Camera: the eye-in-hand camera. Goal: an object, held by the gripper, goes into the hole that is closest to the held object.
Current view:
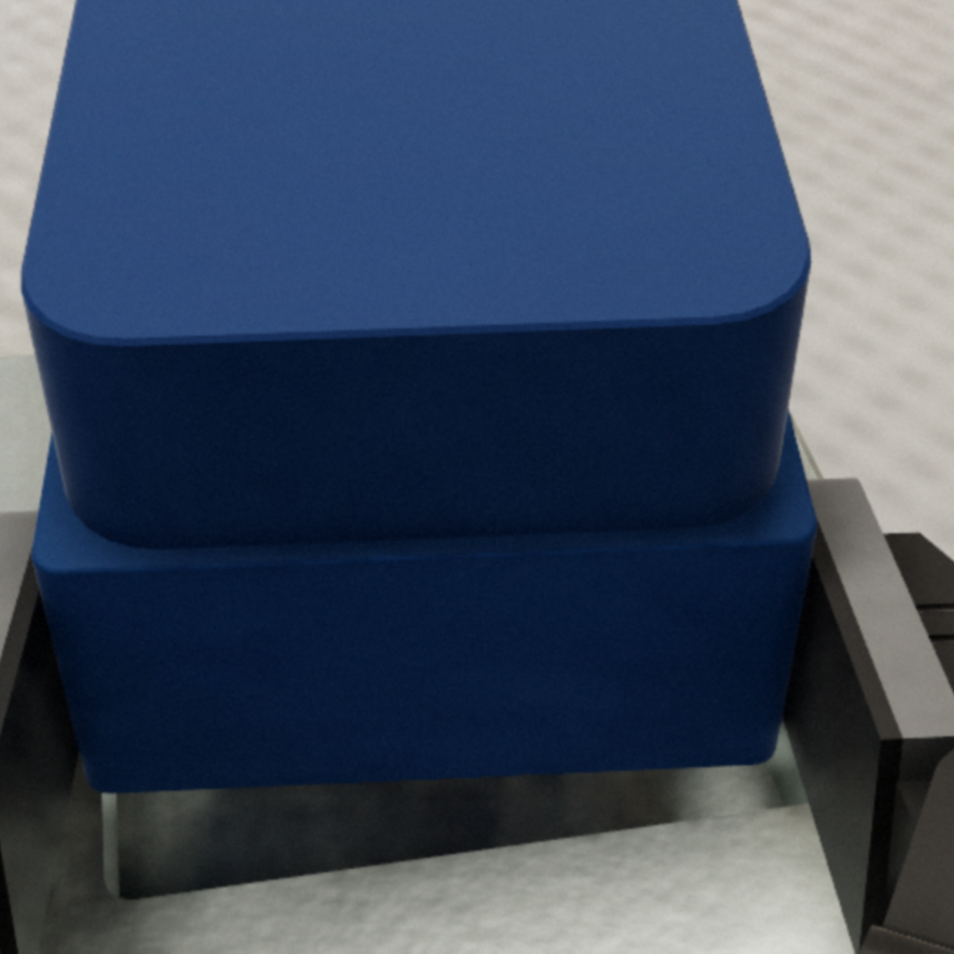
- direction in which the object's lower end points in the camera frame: [0.01, 0.76, 0.66]
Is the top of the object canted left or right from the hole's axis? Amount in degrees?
left, 1°
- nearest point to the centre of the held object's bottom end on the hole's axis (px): (426, 531)
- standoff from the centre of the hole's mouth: 7.3 mm
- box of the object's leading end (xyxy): [82, 297, 781, 794]
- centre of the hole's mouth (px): (426, 582)
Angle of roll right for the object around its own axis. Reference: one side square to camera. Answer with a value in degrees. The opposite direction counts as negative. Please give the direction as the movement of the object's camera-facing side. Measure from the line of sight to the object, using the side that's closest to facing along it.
1
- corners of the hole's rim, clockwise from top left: (93, 412), (655, 354), (848, 797), (104, 904)
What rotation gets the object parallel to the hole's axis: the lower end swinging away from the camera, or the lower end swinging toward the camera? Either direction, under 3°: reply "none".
toward
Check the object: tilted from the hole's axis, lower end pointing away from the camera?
yes
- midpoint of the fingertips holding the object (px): (427, 584)
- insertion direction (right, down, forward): [-0.01, 0.82, 0.57]
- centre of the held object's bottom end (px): (422, 513)
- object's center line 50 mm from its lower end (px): (411, 129)
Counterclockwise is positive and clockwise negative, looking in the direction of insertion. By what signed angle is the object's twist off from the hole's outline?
-7°
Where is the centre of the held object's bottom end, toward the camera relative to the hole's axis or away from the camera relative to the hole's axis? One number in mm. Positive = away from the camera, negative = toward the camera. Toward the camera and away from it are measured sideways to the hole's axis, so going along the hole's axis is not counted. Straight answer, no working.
2.8
